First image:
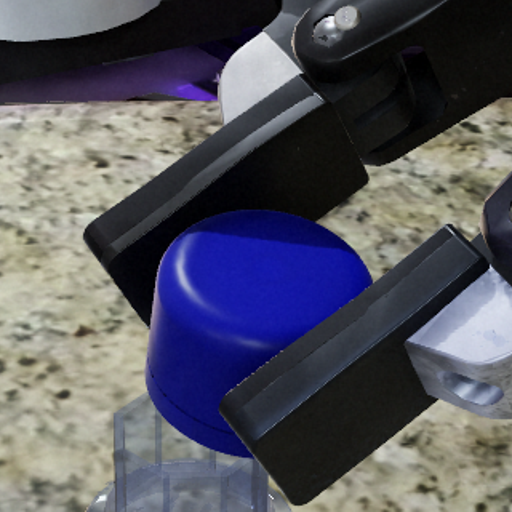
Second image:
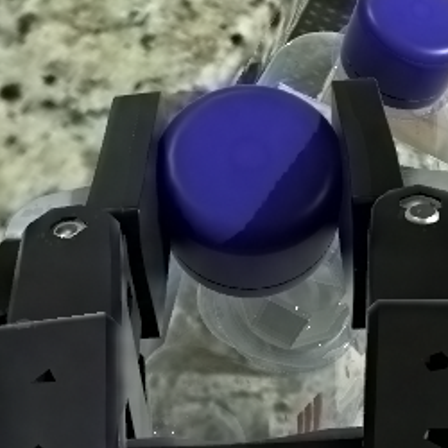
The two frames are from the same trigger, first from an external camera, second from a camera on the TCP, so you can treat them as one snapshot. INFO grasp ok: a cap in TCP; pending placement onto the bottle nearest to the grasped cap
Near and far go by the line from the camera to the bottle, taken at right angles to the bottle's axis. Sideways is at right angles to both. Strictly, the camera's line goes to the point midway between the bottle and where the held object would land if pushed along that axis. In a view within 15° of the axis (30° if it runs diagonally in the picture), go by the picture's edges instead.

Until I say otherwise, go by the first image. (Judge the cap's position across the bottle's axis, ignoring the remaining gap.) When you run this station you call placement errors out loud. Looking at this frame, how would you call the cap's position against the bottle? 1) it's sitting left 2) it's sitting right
2

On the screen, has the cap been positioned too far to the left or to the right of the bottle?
It has been positioned too far to the right.

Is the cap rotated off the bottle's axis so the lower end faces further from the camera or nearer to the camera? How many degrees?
further, 8.2 degrees

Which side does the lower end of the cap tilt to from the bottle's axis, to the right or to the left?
left

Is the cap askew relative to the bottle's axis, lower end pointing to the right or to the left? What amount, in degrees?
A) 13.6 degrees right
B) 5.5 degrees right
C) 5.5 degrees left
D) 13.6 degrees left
C

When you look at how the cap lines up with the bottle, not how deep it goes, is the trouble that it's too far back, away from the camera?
No

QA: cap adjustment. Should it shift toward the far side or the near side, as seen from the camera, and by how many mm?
Far side, 12.2 mm
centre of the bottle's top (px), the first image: [190, 429]
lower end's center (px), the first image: [250, 381]
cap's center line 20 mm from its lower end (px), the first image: [269, 272]
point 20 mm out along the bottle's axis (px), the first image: [193, 315]
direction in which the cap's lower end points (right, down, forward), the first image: [-0.10, 0.79, 0.61]
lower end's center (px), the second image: [250, 217]
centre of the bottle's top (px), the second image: [311, 261]
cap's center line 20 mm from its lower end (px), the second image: [248, 157]
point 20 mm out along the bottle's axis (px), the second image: [338, 214]
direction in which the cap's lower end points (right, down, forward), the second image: [0.04, 0.45, 0.89]
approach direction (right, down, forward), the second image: [-0.13, 0.45, 0.89]
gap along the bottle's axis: 0.0177 m
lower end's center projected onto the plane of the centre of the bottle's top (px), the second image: [234, 259]
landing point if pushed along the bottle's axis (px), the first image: [246, 483]

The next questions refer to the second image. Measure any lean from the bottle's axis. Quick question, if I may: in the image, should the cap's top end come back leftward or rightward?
It should come back 8.9° rightward.

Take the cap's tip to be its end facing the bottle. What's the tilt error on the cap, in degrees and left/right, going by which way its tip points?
8.9° right

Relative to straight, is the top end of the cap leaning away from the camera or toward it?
It leans 4.3 degrees toward the camera.

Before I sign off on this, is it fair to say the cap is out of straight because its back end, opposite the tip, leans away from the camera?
No
